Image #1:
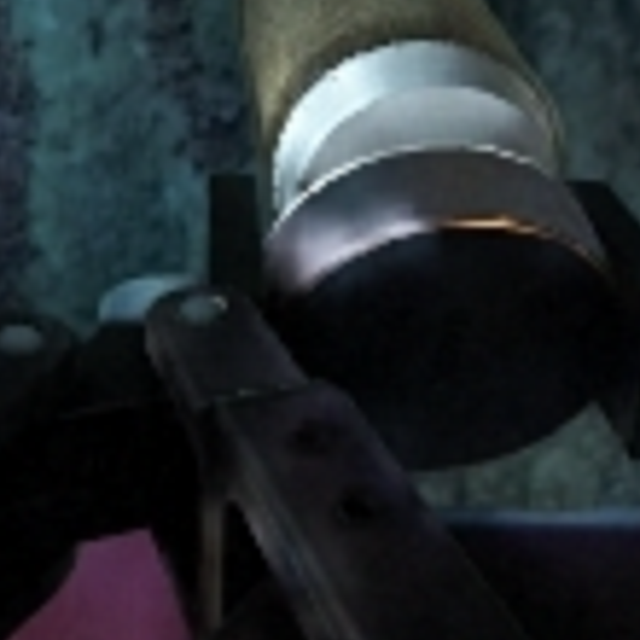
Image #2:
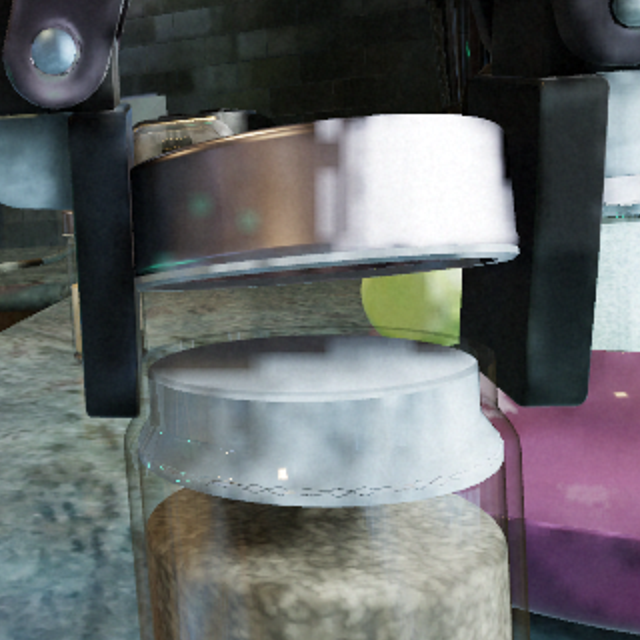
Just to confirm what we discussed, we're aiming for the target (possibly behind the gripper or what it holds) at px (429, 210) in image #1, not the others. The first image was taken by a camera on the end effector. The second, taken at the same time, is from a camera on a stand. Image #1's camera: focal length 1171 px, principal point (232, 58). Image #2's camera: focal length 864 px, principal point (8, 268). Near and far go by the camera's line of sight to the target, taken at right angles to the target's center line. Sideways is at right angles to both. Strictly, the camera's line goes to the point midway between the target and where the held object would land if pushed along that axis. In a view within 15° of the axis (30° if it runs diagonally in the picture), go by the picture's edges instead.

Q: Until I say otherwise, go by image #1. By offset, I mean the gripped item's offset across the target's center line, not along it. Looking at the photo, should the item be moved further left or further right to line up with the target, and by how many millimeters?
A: Further right, 4.0 mm

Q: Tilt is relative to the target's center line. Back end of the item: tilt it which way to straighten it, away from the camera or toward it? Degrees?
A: Toward the camera, 9°

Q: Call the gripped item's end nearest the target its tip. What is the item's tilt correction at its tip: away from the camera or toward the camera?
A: The tip needs 9° away from the camera.

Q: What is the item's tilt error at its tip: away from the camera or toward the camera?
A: The tip is off by 9° toward the camera.

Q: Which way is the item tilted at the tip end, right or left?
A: Right

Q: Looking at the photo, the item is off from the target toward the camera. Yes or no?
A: No

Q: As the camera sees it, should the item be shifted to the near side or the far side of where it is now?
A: the near side

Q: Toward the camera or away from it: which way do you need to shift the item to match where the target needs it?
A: Toward
